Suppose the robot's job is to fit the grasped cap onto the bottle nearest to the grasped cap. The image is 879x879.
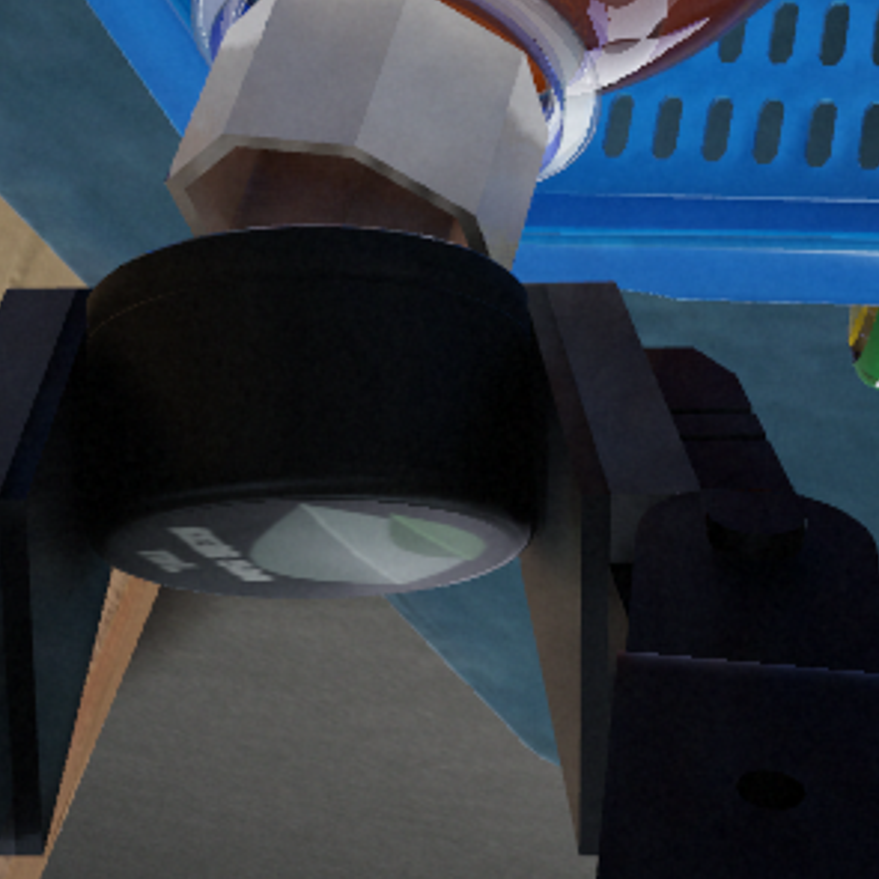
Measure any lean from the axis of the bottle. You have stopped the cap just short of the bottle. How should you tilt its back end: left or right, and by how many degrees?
Left, 19.1°
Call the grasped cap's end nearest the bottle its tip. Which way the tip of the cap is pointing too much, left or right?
It points too much to the left.
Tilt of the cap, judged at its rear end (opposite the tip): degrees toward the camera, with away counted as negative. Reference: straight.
-6.0°
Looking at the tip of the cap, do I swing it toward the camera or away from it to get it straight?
Away
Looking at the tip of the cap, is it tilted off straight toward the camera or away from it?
Toward
